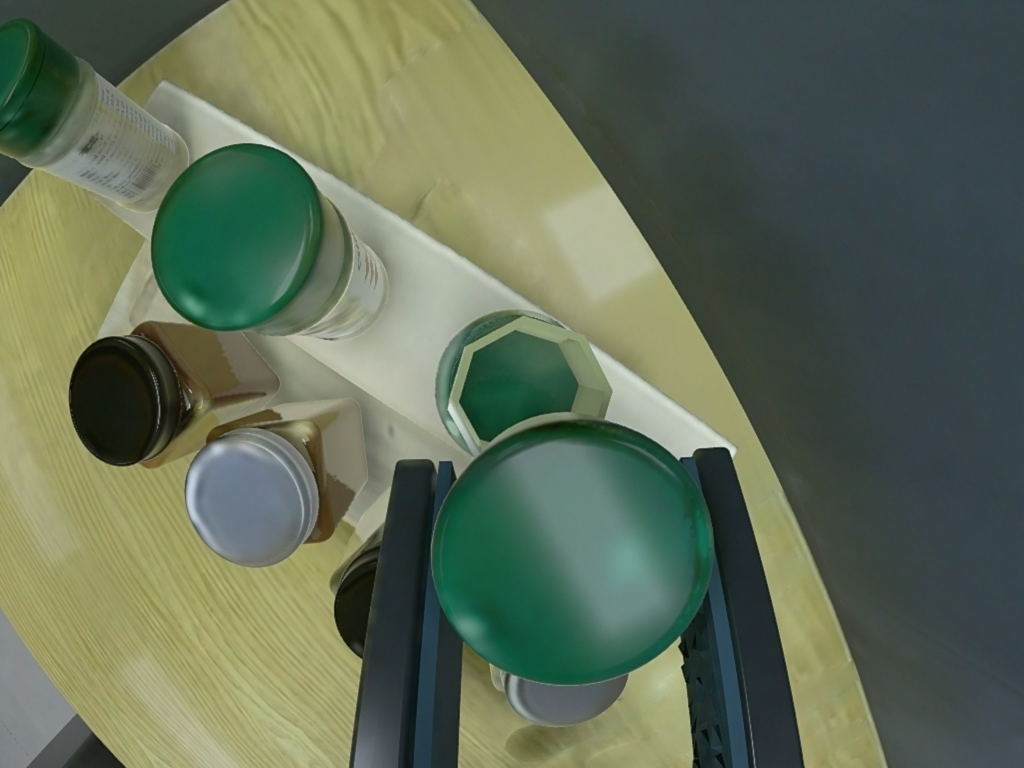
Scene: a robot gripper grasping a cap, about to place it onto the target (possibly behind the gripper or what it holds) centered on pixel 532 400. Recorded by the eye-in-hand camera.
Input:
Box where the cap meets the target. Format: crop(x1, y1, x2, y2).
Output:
crop(320, 170, 800, 650)
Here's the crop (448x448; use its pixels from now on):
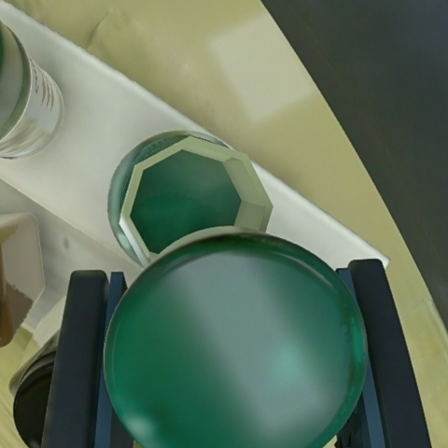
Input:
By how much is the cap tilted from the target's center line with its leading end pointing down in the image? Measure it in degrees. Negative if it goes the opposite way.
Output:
3
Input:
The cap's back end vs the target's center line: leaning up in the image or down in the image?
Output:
up
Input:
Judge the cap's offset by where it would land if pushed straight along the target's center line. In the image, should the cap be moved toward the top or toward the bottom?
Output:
Top
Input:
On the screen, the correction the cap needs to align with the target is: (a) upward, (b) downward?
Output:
(a) upward
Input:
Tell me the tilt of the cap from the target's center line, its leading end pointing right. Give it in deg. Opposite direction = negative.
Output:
8
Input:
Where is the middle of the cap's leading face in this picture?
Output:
[228, 325]
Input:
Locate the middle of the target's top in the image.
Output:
[198, 215]
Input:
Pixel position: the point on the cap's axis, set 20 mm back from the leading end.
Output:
[237, 363]
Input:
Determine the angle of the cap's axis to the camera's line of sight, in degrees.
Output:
15 degrees
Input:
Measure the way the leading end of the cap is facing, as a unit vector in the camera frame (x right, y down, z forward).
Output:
[0.04, 0.00, 1.00]
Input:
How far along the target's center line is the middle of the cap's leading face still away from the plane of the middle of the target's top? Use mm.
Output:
Can't tell exactly from nearly end-on: roughly 1 to 12 mm. A side view would help.
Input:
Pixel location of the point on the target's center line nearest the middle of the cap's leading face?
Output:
[206, 220]
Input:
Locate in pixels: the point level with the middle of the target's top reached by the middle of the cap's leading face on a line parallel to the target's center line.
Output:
[218, 309]
